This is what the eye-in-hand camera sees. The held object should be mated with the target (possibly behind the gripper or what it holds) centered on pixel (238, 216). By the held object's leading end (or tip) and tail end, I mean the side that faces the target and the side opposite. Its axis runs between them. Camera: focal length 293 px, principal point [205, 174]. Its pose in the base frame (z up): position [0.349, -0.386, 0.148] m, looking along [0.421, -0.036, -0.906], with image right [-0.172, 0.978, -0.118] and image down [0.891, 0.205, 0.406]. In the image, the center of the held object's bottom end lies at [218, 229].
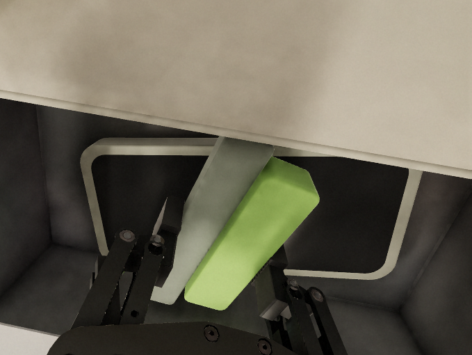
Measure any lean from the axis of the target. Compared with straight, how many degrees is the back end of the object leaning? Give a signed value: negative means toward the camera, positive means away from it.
+11°

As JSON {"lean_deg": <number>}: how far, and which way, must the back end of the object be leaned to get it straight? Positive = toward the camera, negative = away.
{"lean_deg": 11}

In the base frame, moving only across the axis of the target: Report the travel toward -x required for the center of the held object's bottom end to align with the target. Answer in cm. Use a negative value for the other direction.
-0.4

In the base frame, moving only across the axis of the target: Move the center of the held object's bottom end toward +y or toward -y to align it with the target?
+y

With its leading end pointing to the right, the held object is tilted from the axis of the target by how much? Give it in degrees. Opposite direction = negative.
-4

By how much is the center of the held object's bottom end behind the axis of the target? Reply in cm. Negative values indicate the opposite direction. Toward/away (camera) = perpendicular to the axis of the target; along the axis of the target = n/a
-0.5

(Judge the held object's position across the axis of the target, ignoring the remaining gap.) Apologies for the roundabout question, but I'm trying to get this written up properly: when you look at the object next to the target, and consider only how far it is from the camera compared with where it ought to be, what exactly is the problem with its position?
It's too close to the camera

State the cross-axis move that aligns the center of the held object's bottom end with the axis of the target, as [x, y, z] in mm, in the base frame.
[3.8, 9.7, 0.0]

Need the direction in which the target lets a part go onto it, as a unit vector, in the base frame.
[0.00, 0.00, -1.00]
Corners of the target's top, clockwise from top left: [74, 144], [432, 146], [392, 282], [101, 266]
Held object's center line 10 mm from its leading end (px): [218, 247]
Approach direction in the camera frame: [0.12, -0.41, 0.91]
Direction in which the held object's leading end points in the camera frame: [0.04, -0.58, 0.81]
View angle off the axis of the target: 32 degrees
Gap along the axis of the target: 2.1 cm
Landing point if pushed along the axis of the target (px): [221, 206]
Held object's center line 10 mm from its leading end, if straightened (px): [216, 243]
